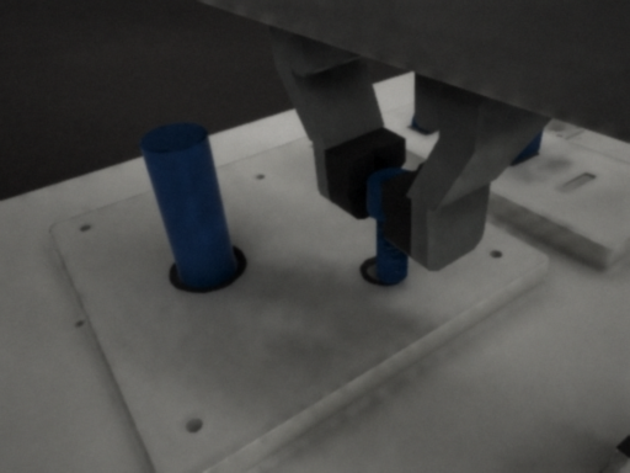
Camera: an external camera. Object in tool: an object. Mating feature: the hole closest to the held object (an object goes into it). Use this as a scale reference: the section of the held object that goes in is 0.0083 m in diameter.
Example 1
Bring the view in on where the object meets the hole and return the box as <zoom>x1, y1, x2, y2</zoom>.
<zoom>330, 180, 460, 310</zoom>
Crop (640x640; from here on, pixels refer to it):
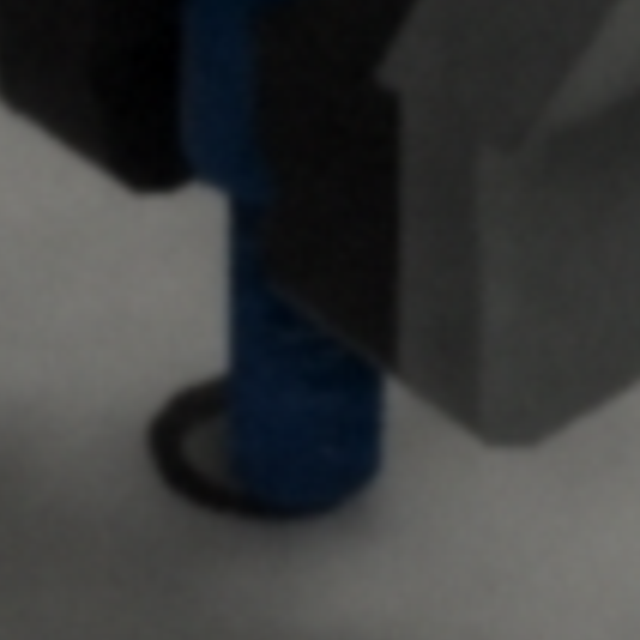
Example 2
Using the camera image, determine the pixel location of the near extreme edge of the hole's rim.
(260, 495)
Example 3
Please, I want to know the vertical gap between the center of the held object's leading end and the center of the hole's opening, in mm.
1.0
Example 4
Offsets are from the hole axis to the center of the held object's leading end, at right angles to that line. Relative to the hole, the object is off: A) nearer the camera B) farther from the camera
A
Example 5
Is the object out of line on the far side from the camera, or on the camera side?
On the camera side, 2.6 mm.
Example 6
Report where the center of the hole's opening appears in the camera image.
(262, 442)
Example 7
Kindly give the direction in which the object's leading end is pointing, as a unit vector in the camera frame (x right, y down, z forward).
[0.07, 0.81, 0.58]
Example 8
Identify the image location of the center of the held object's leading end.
(304, 461)
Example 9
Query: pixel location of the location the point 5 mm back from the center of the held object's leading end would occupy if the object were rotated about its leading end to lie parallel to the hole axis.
(306, 388)
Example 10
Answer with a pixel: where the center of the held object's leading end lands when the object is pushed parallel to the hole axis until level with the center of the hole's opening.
(304, 475)
